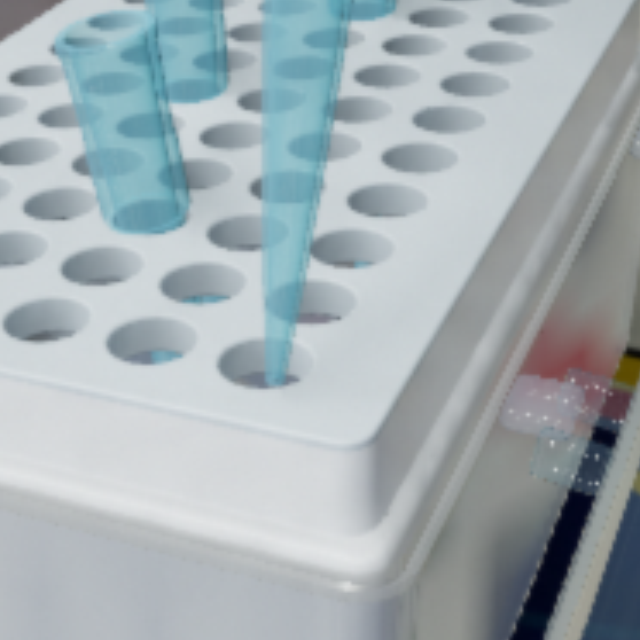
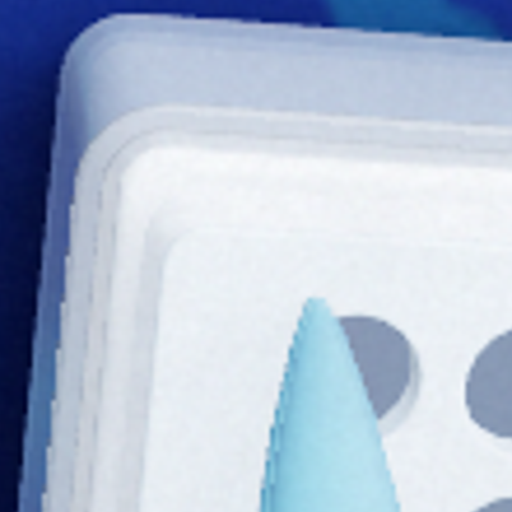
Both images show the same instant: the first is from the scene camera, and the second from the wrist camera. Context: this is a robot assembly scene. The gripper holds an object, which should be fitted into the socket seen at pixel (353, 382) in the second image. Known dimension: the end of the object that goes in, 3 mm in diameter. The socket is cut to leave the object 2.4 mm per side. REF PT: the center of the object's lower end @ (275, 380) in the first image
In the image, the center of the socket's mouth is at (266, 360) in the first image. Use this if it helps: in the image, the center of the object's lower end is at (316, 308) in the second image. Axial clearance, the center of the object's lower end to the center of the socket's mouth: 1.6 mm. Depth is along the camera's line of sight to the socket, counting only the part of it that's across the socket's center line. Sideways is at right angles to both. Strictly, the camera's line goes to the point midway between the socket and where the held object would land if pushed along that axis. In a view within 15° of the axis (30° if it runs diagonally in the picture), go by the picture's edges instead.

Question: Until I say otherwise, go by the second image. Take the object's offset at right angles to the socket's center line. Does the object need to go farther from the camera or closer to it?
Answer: Farther from the camera, by 5.5 mm.
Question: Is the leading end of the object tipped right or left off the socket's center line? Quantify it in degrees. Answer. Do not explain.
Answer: right, 6°
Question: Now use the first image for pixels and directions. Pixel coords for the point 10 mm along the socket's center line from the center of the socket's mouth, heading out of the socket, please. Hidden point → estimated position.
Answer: (261, 254)
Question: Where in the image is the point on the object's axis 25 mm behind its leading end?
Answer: (300, 83)
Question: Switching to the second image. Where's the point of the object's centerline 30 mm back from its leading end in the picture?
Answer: (325, 462)
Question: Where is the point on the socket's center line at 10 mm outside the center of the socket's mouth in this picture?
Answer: (376, 428)
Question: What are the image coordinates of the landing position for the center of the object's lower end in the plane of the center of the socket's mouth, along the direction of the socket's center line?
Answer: (313, 302)
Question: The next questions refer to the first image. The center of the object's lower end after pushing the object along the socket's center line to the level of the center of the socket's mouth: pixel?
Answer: (276, 396)
